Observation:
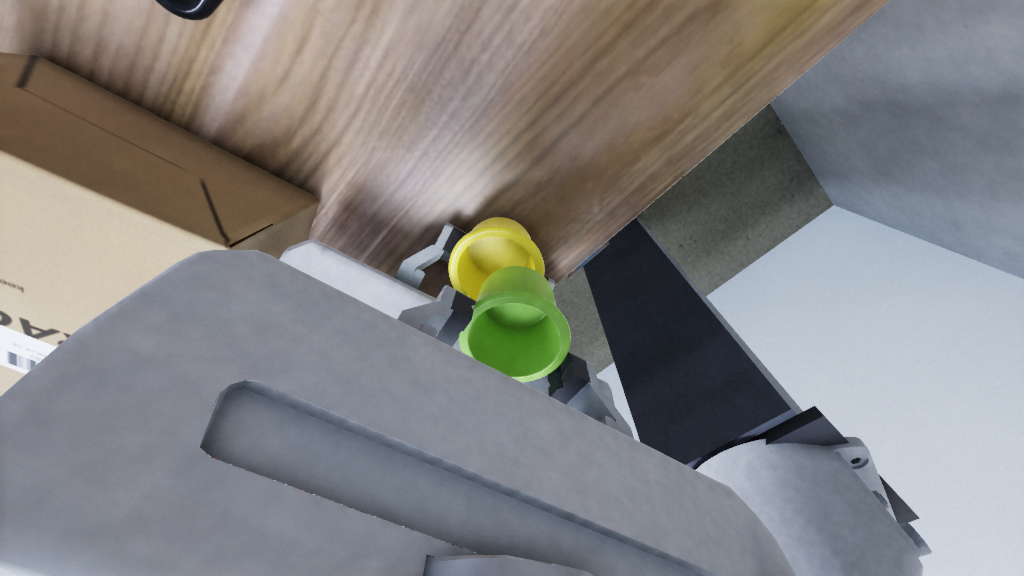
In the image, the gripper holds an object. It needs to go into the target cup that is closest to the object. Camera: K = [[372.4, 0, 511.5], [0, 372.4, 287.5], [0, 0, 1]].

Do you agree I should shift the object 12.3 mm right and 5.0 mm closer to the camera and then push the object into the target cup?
Not yet. That move goes the wrong way. Shift the object 12.3 mm left and 5.0 mm closer to the camera. Then slide it straight in.

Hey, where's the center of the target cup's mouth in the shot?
(496, 273)

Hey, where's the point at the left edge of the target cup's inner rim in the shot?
(457, 270)

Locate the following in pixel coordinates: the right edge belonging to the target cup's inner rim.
(535, 276)

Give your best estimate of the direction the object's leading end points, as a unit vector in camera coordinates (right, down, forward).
[0.04, -0.50, 0.86]

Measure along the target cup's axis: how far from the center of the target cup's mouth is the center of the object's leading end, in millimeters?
17.9 mm

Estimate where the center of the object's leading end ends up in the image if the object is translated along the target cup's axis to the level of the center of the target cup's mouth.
(517, 282)
